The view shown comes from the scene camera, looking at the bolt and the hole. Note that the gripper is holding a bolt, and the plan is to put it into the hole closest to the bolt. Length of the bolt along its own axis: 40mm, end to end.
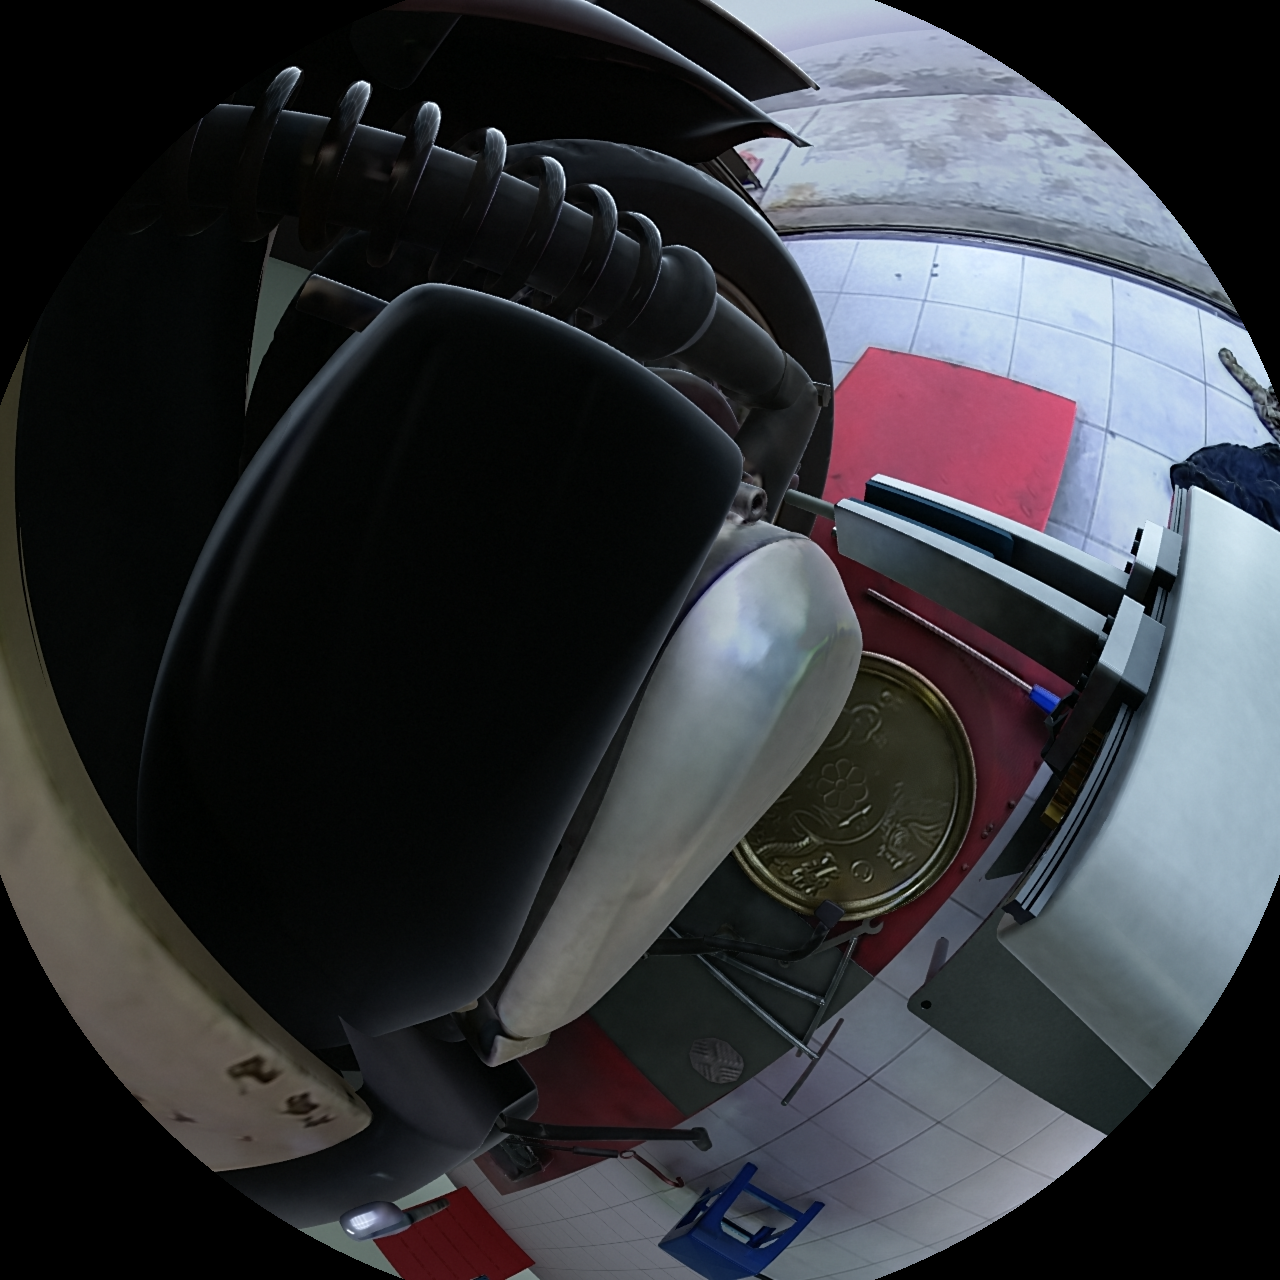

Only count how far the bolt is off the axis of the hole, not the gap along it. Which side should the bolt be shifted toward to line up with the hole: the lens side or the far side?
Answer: the lens side
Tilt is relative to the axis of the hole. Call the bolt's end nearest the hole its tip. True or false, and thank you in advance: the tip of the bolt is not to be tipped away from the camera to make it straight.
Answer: True
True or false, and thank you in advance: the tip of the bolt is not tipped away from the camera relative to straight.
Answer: False
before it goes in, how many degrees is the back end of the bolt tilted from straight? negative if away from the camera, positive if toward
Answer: +11°
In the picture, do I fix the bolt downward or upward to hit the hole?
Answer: Fix it downward in the picture.
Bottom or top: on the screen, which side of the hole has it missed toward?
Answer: top
